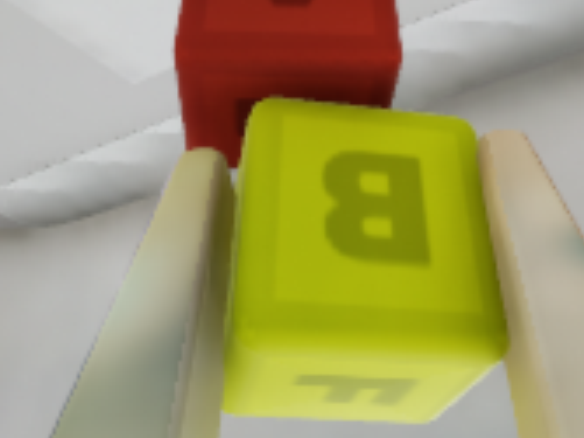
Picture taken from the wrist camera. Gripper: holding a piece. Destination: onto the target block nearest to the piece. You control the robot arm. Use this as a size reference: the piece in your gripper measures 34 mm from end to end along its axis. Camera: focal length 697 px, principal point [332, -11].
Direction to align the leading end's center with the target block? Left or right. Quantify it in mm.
Left, 10 mm
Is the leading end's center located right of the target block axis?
Yes
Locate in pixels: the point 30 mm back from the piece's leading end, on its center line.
[350, 356]
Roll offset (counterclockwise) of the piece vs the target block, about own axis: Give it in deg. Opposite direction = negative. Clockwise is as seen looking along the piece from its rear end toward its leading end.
-6.4
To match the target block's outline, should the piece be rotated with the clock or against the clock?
against
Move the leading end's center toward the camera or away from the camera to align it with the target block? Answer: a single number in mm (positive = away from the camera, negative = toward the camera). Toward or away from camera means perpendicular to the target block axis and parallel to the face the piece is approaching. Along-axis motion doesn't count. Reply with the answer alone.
-6
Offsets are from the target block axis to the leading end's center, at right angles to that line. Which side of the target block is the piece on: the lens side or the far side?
the far side
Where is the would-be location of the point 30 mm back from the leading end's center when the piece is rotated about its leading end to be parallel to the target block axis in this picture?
[354, 357]
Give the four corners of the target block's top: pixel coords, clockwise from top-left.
[175, 59], [401, 65], [373, 175], [190, 172]
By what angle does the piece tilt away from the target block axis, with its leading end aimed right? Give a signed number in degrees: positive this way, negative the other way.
1.2
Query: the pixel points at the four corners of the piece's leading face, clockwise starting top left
[257, 88], [474, 111], [414, 212], [235, 197]
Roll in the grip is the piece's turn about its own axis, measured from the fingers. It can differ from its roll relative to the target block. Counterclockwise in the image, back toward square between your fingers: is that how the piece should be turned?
Yes
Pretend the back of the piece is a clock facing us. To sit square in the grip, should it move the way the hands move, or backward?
It should move backward, 15.7°.
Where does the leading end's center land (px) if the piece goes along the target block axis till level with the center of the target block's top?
[344, 143]
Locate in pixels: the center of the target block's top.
[285, 123]
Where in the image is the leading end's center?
[345, 157]
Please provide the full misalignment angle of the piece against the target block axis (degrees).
1.5°
